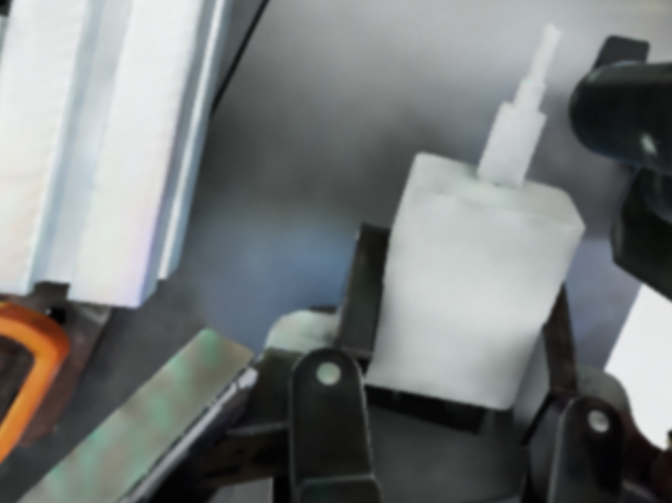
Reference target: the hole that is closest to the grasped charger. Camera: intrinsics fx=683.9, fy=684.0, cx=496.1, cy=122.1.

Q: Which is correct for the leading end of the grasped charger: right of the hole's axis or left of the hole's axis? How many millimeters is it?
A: Right, 1.5 mm
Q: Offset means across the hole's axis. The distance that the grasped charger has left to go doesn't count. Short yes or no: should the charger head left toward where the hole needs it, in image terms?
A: Yes
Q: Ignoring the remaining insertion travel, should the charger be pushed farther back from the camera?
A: Yes.
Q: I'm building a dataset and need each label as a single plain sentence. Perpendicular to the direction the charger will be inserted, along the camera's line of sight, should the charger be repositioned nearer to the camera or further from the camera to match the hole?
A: It should be repositioned further from the camera.
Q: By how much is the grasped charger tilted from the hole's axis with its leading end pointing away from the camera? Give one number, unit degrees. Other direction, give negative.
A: -1
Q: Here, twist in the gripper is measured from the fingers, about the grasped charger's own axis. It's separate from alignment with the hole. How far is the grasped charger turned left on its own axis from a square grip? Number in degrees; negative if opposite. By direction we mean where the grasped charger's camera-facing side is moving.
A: -1
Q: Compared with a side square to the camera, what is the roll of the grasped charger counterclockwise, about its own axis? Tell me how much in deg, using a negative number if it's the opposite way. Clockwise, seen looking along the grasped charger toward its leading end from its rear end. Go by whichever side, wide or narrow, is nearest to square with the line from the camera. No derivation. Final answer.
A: 15
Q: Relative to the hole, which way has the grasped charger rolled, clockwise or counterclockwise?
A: Counterclockwise
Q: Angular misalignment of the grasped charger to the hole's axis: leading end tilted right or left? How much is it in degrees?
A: Left, 1 degree
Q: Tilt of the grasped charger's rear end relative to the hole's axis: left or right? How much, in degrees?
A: Right, 1 degree
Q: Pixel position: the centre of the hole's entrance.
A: (420, 386)
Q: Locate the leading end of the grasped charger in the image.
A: (422, 398)
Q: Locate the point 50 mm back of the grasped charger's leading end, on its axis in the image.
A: (488, 214)
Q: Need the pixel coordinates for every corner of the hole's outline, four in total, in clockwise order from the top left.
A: (354, 338), (496, 379), (493, 440), (332, 394)
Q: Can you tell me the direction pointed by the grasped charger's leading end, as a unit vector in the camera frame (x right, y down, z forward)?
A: [-0.32, 0.91, 0.27]
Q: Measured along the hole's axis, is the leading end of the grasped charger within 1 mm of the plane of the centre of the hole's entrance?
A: Yes
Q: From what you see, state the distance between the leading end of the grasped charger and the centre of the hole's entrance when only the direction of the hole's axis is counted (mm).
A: 0.2 mm
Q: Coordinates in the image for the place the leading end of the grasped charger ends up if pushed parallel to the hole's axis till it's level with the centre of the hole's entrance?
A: (422, 399)
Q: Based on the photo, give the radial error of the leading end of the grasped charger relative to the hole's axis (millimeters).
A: 4.4 mm
